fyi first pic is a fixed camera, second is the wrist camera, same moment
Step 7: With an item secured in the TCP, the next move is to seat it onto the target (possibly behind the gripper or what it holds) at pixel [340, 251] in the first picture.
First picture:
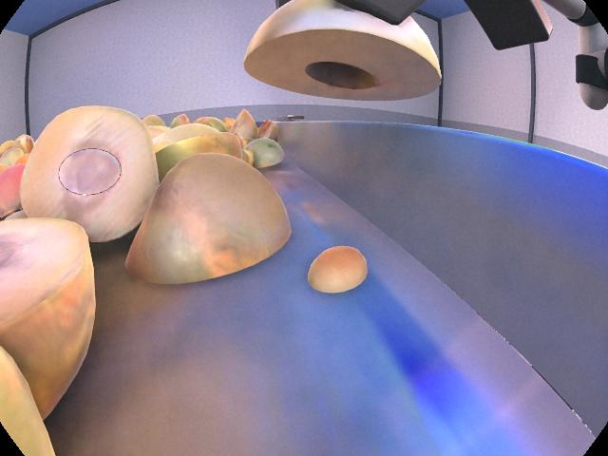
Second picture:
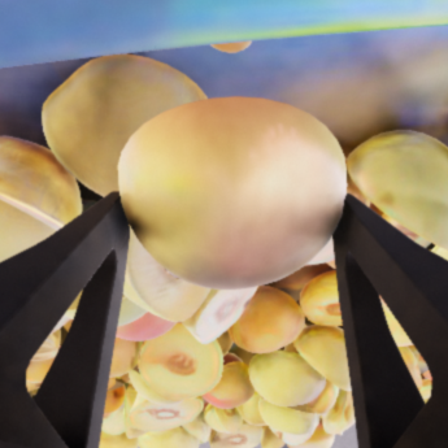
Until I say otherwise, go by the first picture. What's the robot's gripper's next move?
Tilt the item's back end 3° left and 9° toward the camera, pivoting on its leading end. Shift the item 0.0050 m toward the camera. Then slide it straight on.
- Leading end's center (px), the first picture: (341, 76)
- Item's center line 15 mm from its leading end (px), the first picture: (344, 33)
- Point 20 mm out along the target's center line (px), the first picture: (344, 190)
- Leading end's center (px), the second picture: (233, 181)
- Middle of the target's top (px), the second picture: (228, 39)
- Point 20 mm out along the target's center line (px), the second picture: (237, 83)
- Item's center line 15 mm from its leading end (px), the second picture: (233, 233)
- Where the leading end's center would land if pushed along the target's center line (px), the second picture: (212, 40)
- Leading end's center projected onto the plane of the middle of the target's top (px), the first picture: (335, 243)
